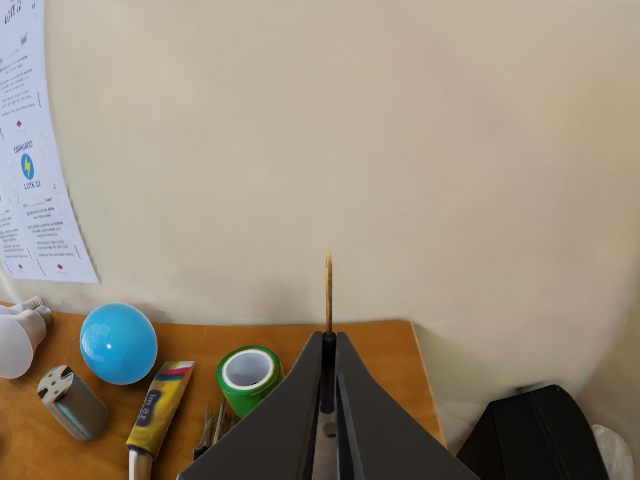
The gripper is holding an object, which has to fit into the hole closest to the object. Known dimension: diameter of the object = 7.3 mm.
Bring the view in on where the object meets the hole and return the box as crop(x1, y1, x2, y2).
crop(300, 350, 400, 450)
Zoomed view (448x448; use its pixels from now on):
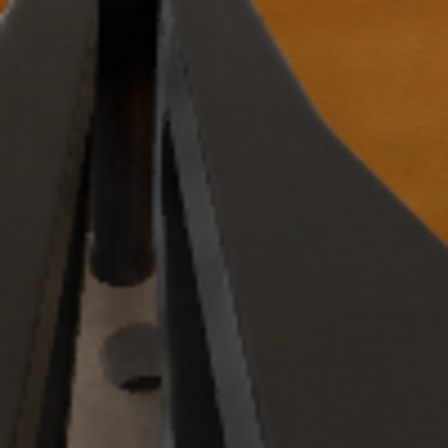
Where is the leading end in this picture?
[122, 263]
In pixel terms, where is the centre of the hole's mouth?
[139, 357]
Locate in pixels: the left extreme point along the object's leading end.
[86, 266]
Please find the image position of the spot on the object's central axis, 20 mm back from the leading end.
[124, 142]
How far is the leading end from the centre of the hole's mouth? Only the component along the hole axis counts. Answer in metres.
0.012 m
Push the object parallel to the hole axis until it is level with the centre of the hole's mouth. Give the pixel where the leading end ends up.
[130, 314]
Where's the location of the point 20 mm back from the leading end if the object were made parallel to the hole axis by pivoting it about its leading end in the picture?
[105, 156]
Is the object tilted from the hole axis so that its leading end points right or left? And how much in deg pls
Left, 6°
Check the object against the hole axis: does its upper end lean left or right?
Right
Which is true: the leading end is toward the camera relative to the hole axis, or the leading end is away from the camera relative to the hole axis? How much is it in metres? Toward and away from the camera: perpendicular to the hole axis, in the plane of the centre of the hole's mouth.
Away, 0.006 m
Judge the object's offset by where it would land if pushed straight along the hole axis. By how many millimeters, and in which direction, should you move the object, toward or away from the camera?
6 mm toward the camera
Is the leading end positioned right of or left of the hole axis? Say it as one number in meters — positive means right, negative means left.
0.000
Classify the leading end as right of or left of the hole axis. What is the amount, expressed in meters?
0.000 m
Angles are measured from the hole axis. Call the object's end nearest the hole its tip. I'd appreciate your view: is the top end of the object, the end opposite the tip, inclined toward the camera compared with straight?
No
